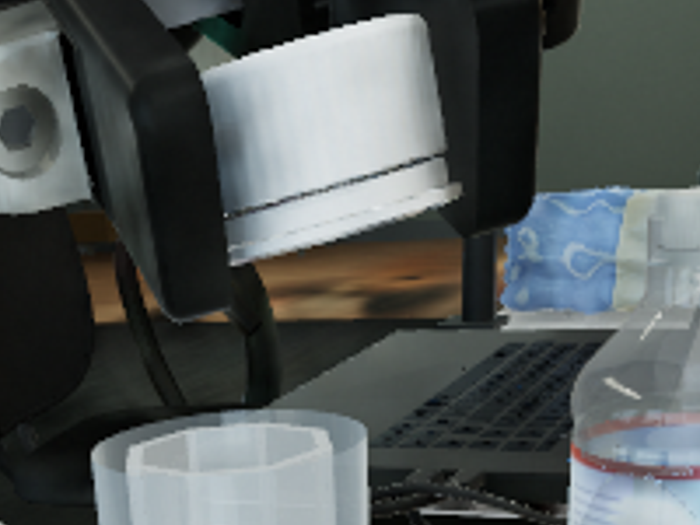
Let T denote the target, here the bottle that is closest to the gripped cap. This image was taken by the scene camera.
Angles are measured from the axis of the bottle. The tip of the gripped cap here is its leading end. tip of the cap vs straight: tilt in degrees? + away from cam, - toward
-4°

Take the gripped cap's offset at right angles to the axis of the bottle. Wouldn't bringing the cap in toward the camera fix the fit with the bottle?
Yes

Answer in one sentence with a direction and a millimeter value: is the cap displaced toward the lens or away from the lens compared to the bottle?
It is displaced 9 mm away from the lens.

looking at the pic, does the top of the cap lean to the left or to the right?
left

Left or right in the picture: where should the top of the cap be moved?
Right

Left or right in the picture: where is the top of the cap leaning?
Left

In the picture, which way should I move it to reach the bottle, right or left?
left

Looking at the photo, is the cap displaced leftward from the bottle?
No

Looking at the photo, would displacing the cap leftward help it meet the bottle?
Yes
